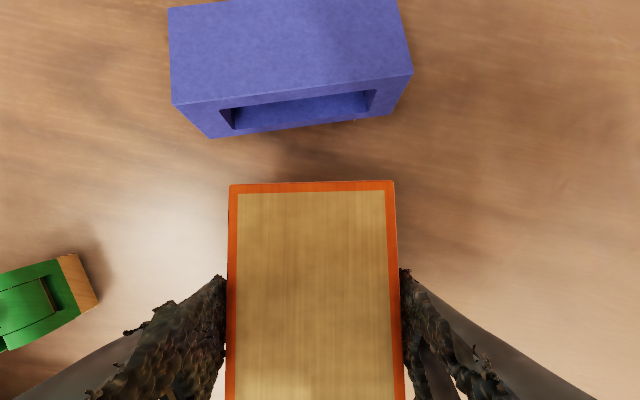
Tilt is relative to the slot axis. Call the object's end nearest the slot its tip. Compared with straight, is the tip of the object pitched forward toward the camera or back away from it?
The tip is pitched forward toward the camera.

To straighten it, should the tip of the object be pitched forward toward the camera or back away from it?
The tip should be pitched back away from the camera.

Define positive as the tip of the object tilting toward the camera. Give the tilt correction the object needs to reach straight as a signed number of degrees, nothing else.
-4

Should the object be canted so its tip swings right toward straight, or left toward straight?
Left
